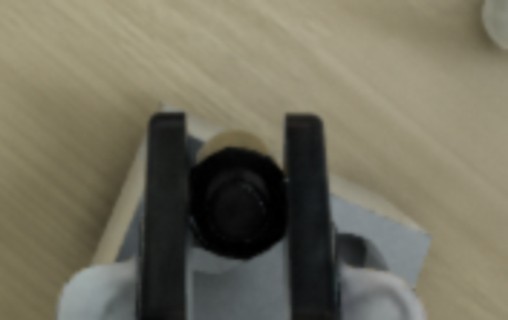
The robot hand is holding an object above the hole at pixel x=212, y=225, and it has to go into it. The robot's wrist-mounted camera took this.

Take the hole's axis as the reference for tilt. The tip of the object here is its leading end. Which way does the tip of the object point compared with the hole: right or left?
Right
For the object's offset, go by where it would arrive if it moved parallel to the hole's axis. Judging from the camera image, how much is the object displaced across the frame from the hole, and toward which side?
2.8 mm toward the right
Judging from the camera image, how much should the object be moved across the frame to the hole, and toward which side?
2.8 mm toward the left
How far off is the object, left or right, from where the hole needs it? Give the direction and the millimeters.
2.8 mm right
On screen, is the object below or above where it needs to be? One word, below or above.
above
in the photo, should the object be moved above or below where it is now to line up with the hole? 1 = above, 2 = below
2
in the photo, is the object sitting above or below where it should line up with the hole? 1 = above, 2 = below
1
